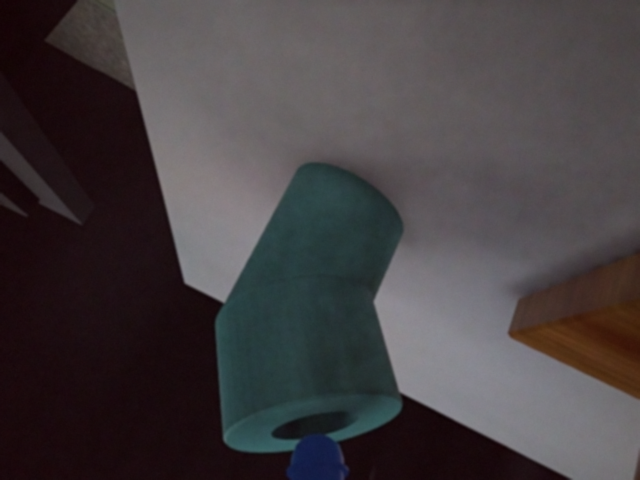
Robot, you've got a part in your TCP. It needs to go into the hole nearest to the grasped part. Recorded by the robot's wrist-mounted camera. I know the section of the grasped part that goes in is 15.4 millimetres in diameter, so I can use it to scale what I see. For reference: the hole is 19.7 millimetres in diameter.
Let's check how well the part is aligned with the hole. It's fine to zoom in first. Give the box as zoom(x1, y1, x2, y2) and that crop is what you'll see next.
zoom(250, 310, 420, 480)
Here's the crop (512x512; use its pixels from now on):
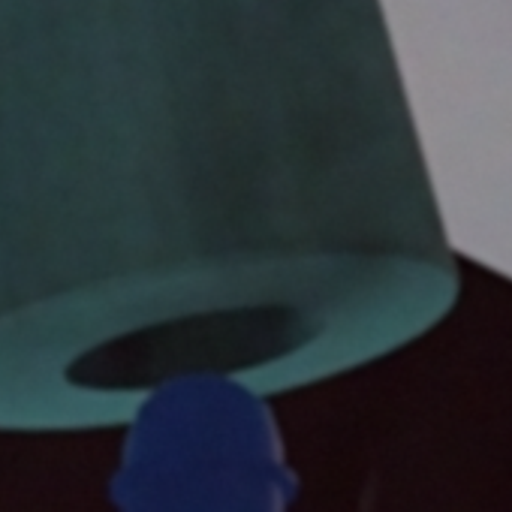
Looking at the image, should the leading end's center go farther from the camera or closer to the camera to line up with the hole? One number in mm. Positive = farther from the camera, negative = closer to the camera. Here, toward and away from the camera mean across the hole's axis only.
0.1
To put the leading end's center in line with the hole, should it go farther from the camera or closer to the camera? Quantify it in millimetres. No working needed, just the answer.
0.1 mm farther
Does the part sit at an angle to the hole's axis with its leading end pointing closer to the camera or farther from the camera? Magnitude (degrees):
10° farther
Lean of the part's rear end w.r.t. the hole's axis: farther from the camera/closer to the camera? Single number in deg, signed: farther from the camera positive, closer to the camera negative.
-10
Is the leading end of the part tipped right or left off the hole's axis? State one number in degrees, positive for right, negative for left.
9
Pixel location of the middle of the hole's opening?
(197,350)
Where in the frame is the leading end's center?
(201,393)
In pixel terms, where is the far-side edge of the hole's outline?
(202,381)
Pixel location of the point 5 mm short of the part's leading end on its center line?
(203,465)
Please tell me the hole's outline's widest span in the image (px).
270
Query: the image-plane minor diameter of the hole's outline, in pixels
68
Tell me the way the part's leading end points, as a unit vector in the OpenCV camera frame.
[-0.02, -0.71, 0.70]
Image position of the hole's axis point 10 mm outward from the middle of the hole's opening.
(223,497)
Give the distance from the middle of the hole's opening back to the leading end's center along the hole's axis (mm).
3.0
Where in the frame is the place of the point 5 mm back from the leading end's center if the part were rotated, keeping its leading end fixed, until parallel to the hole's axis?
(214,467)
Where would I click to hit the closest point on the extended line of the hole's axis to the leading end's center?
(204,393)
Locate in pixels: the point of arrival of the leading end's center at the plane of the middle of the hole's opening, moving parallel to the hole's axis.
(194,350)
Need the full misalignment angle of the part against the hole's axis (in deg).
14
